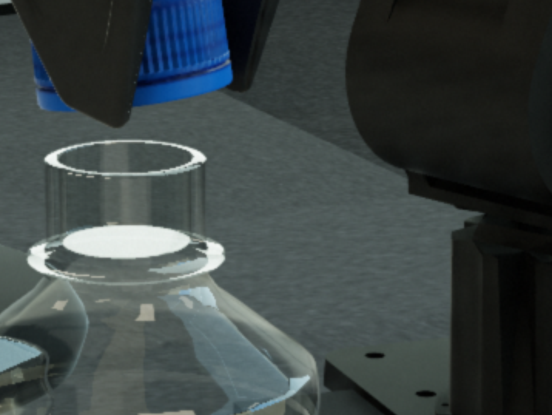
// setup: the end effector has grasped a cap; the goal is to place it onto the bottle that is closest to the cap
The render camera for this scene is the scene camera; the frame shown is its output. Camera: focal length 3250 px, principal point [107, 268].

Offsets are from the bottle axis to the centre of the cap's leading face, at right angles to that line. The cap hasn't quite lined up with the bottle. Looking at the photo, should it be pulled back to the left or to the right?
It should be pulled back to the left.

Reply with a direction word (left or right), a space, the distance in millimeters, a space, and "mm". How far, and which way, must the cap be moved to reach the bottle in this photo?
left 1.8 mm

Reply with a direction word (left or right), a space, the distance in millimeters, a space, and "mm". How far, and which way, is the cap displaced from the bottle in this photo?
right 1.8 mm

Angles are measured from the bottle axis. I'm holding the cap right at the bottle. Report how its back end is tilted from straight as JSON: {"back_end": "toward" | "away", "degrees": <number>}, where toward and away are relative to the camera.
{"back_end": "away", "degrees": 4}

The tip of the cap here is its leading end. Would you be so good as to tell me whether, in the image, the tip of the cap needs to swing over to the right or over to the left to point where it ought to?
It needs to swing 7° over to the left.

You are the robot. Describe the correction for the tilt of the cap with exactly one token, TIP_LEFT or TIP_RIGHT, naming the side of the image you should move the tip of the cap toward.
TIP_LEFT

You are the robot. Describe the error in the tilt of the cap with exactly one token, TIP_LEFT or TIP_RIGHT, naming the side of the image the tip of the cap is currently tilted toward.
TIP_RIGHT
